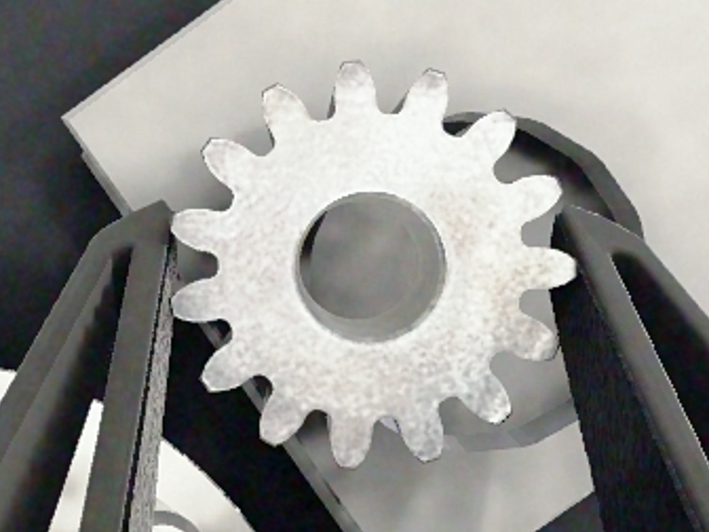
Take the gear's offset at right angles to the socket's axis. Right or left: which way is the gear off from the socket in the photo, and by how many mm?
Left, 17 mm
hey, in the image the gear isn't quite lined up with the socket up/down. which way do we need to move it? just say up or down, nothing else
down
